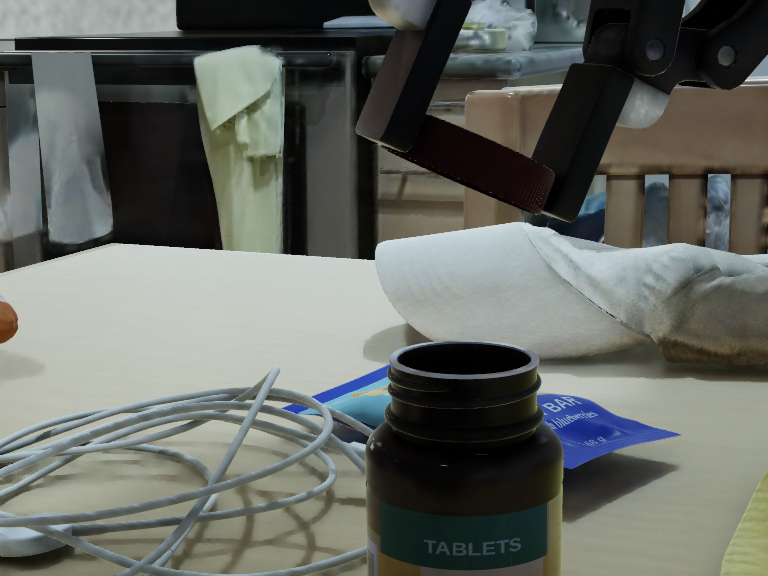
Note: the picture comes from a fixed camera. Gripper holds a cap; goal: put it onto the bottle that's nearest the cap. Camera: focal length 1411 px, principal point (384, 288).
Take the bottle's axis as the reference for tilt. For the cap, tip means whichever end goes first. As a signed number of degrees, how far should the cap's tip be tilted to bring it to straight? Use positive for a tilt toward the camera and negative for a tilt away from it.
-9°
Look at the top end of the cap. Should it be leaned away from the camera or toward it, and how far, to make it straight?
Toward the camera, 9 degrees
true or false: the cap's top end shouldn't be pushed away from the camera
true
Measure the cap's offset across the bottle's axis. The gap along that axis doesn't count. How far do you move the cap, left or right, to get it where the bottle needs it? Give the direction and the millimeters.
1.0 mm right
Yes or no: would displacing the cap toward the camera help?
Yes
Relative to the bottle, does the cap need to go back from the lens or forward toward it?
Forward toward the lens, 12.3 mm.
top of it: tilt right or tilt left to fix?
left
